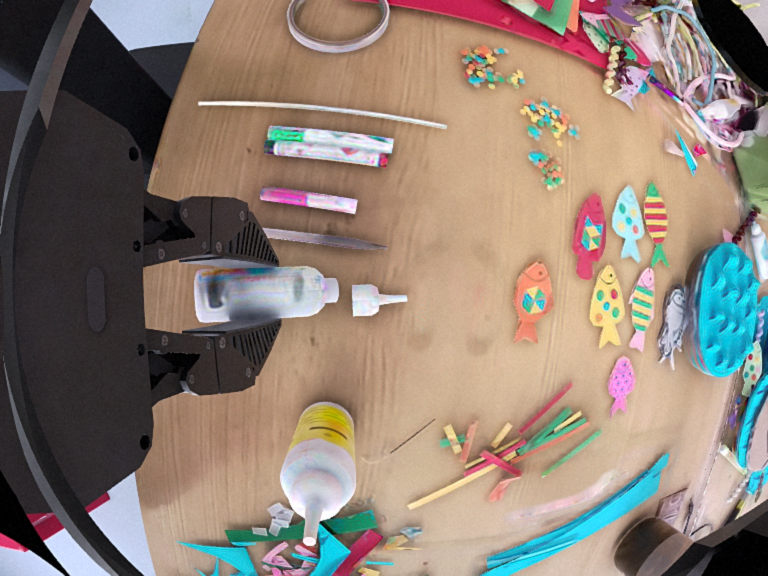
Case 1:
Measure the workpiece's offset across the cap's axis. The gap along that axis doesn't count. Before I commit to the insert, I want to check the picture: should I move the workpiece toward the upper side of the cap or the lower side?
Move it toward the lower side in the picture.
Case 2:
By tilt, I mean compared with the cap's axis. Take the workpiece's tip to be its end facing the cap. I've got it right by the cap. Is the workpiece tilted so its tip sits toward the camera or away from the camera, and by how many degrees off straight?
Tip away from the camera, 21°
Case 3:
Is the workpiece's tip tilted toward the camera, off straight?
No.
